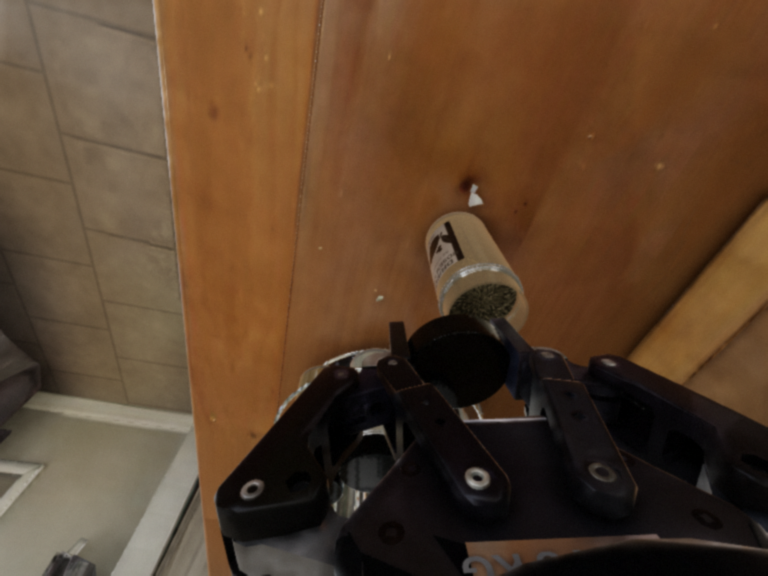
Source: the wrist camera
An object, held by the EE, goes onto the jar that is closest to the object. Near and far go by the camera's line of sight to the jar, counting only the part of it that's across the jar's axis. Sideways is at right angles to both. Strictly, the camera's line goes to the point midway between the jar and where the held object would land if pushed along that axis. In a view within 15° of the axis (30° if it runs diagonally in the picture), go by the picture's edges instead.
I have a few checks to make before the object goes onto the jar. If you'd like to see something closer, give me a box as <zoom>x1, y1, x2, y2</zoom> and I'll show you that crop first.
<zoom>310, 200, 610, 500</zoom>
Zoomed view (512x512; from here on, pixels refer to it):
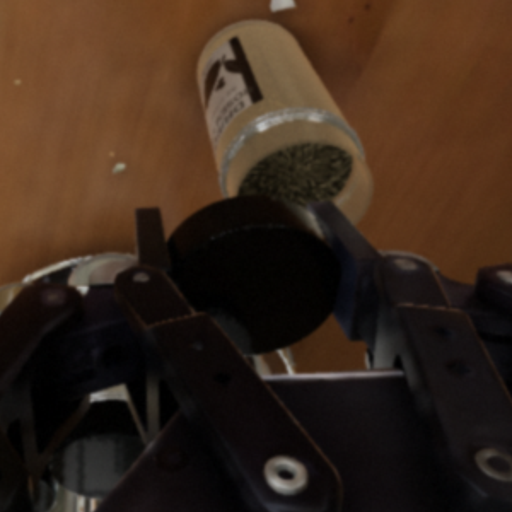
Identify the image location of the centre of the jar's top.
(301, 198)
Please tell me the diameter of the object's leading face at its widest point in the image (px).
170 px
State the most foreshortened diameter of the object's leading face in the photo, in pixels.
125 px
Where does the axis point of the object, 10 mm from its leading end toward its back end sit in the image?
(251, 289)
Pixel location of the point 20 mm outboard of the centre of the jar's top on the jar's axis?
(321, 246)
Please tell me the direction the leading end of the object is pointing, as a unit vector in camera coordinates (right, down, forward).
[-0.05, -0.51, 0.86]
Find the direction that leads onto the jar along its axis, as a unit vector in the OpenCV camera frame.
[0.01, -0.54, 0.84]
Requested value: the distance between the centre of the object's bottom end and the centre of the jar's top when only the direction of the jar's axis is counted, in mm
17.3 mm
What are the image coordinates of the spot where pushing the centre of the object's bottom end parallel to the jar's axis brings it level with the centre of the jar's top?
(233, 221)
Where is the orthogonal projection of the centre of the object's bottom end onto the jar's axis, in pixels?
(318, 239)
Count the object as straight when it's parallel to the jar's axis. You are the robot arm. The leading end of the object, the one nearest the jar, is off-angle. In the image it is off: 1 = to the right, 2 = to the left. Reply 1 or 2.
2
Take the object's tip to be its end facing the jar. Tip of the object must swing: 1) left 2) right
2
